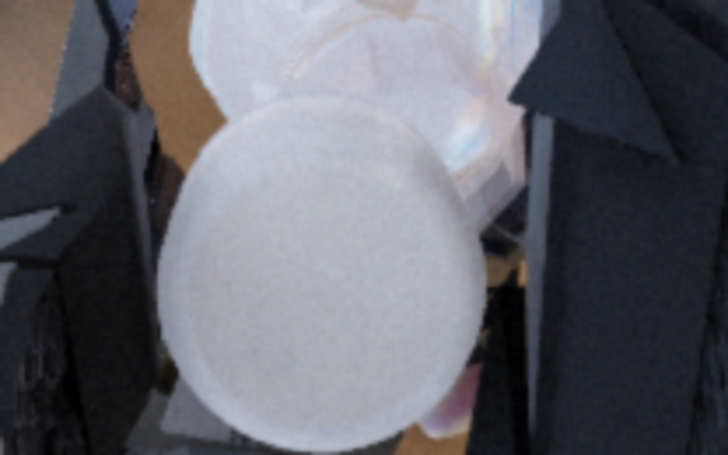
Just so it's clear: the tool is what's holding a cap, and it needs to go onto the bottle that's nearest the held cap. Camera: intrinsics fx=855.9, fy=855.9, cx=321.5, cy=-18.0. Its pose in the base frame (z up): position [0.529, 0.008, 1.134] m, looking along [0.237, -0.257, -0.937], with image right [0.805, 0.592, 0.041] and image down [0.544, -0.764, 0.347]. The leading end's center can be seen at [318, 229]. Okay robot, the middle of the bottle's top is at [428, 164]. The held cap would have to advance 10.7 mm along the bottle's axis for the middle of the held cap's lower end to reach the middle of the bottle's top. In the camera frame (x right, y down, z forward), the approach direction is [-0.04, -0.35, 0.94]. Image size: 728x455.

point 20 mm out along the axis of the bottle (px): [461, 279]
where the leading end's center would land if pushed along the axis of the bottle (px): [314, 173]

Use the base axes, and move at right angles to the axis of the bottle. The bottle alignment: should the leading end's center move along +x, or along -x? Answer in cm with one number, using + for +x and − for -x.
1.03

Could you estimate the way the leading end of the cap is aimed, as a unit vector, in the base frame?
[0.19, -0.24, -0.95]

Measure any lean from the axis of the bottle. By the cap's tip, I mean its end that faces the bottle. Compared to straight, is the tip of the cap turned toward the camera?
No

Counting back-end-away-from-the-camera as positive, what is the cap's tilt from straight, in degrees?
-17.5 degrees

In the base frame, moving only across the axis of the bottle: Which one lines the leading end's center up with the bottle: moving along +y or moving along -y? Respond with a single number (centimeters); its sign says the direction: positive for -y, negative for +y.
-0.86

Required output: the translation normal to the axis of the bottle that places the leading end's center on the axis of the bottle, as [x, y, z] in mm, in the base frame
[10.3, 8.6, 0.0]
